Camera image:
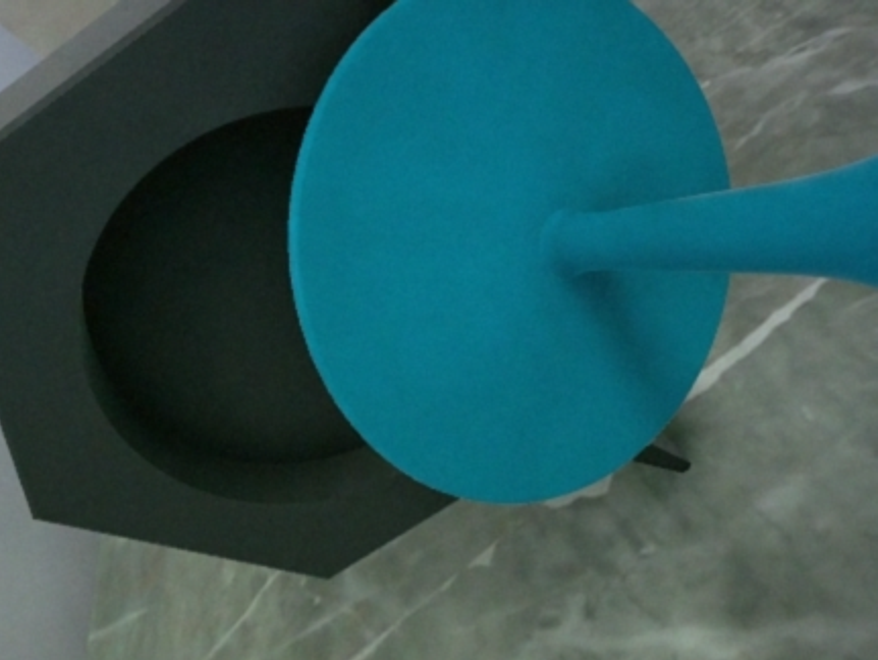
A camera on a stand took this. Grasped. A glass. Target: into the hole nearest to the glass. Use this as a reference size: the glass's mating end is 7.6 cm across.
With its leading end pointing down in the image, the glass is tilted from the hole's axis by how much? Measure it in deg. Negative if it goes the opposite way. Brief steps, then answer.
Leading end at (533, 246)
30 mm back along its center line: (698, 234)
If it were straight, that would be at (639, 351)
The difference has a component of 100.0 px up in the image
At about 8.16 px/mm, that's 100.0 / 8.16 = 12.3 mm
Its tail end leans asin(12.3 / 30) = 24° that way, so its leading end points down in the image
Answer: +24

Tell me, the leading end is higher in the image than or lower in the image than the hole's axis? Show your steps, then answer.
Leading end at (533, 246), hole at (313, 335)
Gap along the axis ≈ 19.6 mm
Pushed straight in, it lands at (485, 198)
Its miss has a component of 119.3 px up in the image
Scale that way ≈ 5.37 px/mm
Offset = 119.3 / 5.37 = 22.2 mm
Answer: Higher

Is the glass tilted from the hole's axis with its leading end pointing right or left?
Left

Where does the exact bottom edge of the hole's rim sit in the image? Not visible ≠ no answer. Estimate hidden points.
(319, 501)

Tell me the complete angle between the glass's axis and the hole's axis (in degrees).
28 deg
